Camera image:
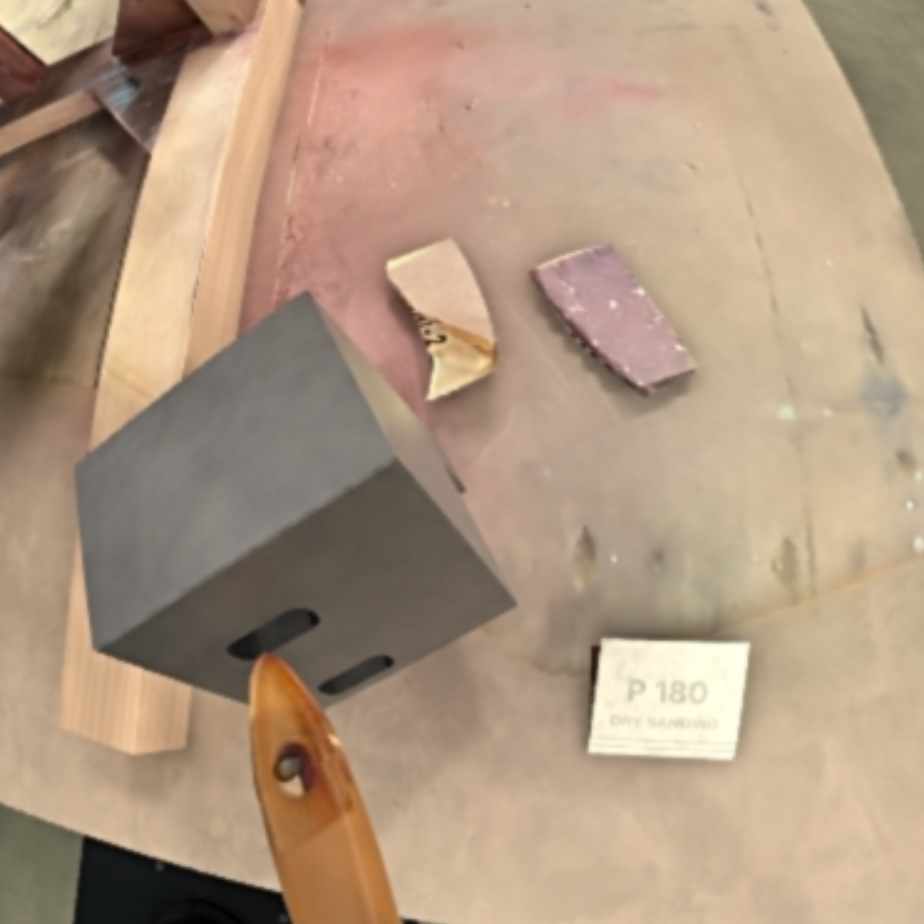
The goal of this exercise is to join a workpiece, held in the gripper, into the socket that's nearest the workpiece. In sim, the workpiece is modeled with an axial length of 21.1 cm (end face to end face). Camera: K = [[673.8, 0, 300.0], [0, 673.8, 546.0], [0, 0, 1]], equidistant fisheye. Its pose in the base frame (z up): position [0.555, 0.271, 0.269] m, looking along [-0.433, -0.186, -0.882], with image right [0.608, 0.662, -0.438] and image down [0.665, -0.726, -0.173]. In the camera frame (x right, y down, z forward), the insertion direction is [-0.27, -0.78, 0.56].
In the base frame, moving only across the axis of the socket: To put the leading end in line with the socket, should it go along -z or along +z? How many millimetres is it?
5.8 mm -z

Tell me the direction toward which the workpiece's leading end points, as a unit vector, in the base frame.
[-0.89, 0.16, -0.43]

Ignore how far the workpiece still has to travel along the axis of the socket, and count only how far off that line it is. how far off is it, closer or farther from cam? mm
closer, 5.2 mm

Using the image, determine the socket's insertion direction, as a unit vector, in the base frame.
[-0.93, 0.28, -0.24]

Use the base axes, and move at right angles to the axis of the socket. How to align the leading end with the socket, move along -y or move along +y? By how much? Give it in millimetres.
0.2 mm -y

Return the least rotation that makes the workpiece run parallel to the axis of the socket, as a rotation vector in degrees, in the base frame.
[5, 11, -6]

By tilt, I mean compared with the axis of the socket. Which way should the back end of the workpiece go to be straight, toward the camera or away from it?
Away from the camera, by 13°.

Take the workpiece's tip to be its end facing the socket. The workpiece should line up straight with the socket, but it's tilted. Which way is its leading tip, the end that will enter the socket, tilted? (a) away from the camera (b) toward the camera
a
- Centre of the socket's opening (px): (273, 635)
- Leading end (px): (265, 655)
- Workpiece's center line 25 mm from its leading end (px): (292, 745)
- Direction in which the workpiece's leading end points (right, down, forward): [-0.25, -0.63, 0.73]
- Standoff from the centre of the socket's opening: 7.2 mm
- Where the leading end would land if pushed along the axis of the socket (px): (258, 629)
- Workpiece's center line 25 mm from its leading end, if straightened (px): (295, 755)
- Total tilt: 13°
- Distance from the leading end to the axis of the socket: 6.0 mm
